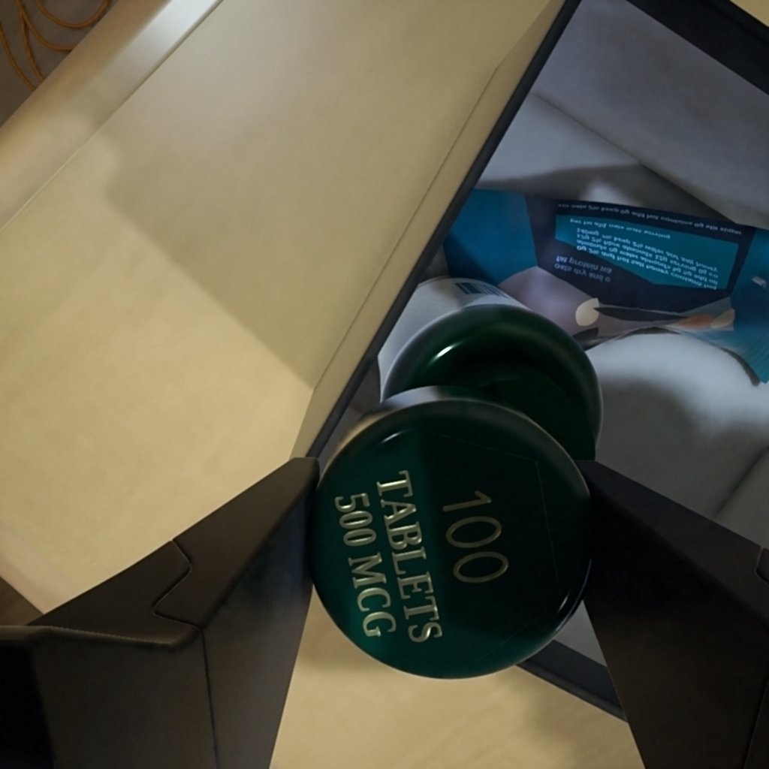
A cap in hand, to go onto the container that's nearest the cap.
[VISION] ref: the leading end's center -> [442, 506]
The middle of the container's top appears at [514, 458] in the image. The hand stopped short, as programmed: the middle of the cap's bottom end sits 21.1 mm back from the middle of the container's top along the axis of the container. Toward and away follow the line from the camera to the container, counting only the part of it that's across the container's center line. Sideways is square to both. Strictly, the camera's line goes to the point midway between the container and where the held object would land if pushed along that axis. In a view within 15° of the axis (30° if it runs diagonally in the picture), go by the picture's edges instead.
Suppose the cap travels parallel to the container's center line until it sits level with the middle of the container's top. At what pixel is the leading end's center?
[432, 460]
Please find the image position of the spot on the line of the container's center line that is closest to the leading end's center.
[540, 504]
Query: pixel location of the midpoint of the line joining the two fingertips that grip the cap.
[434, 490]
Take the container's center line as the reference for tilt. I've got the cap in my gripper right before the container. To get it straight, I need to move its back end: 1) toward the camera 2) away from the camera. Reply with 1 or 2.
2
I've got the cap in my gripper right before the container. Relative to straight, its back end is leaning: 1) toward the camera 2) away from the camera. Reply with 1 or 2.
1
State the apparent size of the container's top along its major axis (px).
165
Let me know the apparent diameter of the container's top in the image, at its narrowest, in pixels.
151
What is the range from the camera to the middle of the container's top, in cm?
13.3 cm
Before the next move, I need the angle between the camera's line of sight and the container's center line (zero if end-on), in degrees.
23
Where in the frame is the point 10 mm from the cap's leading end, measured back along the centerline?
[447, 528]
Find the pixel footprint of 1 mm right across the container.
5.3
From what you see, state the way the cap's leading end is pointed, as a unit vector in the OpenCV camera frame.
[0.01, -0.14, 0.99]
